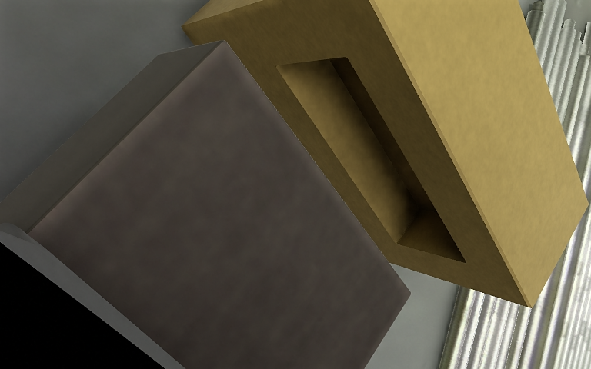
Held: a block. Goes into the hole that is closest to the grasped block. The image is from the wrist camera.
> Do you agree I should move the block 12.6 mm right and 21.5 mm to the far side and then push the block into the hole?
Yes. It's already straight, so go ahead.
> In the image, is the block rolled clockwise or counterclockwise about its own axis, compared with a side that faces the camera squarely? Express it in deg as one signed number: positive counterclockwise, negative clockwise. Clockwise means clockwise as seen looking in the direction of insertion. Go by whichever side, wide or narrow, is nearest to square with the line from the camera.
-33
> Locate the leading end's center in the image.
(296, 182)
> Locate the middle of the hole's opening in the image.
(376, 170)
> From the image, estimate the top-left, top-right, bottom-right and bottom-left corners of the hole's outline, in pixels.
(274, 65), (346, 56), (467, 263), (395, 243)
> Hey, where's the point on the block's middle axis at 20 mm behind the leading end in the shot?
(235, 258)
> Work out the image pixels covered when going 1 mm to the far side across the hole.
1.8
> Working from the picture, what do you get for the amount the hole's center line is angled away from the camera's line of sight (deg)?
62
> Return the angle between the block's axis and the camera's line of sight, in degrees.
69
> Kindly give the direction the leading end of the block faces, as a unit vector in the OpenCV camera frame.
[0.59, -0.73, 0.35]
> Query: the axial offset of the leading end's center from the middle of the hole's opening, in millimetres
24.8
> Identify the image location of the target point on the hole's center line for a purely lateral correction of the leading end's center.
(320, 241)
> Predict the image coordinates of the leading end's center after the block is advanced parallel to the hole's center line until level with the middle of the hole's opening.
(363, 102)
